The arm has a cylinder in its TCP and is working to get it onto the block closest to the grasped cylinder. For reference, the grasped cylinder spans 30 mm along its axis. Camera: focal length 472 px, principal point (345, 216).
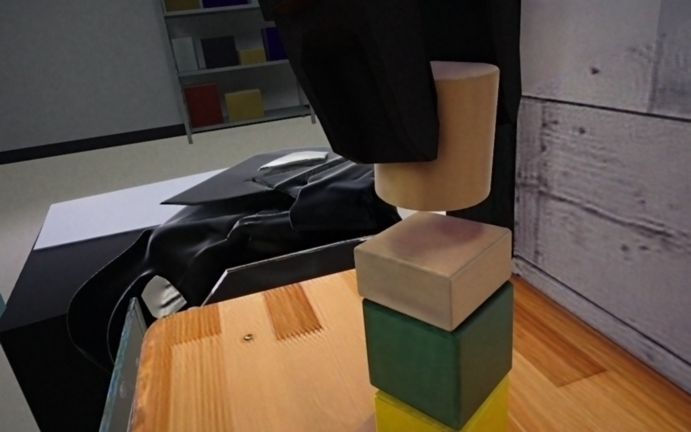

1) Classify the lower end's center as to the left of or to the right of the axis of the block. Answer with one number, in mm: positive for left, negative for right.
-0.3
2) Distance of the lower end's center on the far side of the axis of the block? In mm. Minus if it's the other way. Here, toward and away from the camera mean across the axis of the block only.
5.4
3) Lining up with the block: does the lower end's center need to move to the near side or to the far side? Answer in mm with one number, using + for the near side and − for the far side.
5.4
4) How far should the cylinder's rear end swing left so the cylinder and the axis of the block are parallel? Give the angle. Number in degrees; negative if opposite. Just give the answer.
3
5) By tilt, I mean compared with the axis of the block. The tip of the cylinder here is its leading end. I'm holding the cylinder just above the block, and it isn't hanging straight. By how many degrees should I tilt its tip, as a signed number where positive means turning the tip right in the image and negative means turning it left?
3°
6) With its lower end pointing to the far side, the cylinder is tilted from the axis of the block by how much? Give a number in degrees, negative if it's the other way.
2
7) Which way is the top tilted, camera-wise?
Toward the camera.
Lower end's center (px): (431, 189)
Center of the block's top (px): (432, 237)
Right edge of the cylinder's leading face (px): (489, 189)
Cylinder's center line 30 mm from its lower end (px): (434, 68)
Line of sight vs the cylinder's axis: 68°
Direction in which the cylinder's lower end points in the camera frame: [0.05, 0.91, 0.42]
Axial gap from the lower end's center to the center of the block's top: 11.1 mm
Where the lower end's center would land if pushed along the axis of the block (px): (433, 228)
